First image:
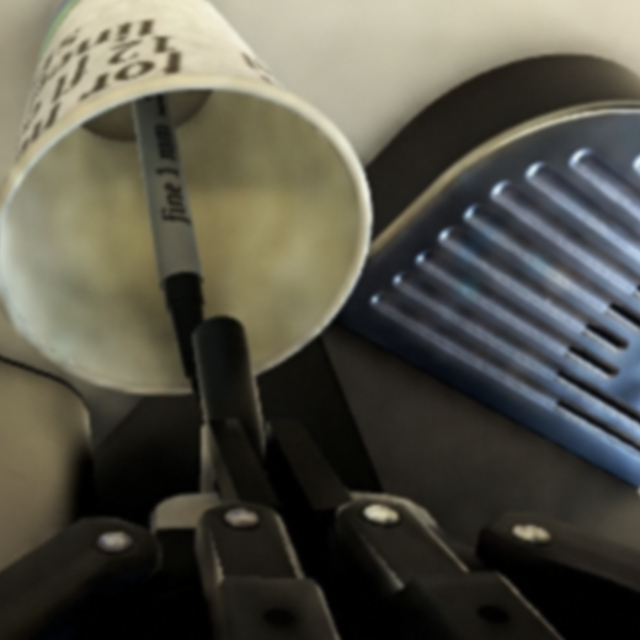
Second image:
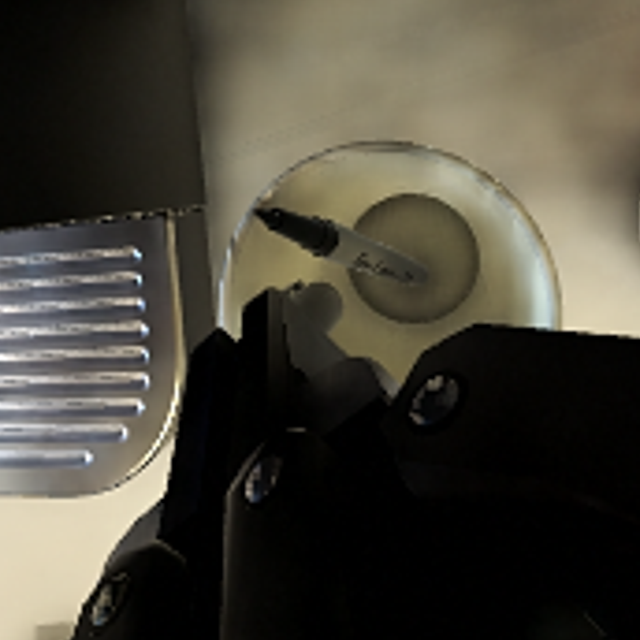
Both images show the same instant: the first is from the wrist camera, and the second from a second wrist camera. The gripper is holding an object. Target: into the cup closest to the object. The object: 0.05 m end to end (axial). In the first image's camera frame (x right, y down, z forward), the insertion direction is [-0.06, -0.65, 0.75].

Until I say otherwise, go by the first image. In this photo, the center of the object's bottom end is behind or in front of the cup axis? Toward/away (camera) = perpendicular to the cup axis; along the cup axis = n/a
behind

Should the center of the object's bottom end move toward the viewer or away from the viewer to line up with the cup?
toward

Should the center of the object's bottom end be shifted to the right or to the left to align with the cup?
left

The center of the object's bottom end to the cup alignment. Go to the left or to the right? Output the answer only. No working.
left

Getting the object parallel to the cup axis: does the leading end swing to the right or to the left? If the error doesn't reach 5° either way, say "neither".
neither

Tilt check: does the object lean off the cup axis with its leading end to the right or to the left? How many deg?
3° right
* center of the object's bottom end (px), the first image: [219, 335]
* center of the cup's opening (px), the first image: [179, 260]
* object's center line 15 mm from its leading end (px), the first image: [227, 382]
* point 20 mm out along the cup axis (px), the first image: [192, 314]
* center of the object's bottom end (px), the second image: [319, 306]
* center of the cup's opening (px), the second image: [380, 309]
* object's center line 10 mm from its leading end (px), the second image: [310, 314]
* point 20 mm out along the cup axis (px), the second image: [369, 329]
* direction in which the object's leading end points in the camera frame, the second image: [0.20, 0.06, 0.98]
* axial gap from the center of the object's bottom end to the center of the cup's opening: 14.8 mm
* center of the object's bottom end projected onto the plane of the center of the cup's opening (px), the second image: [331, 294]
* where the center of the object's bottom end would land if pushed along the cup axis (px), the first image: [208, 295]
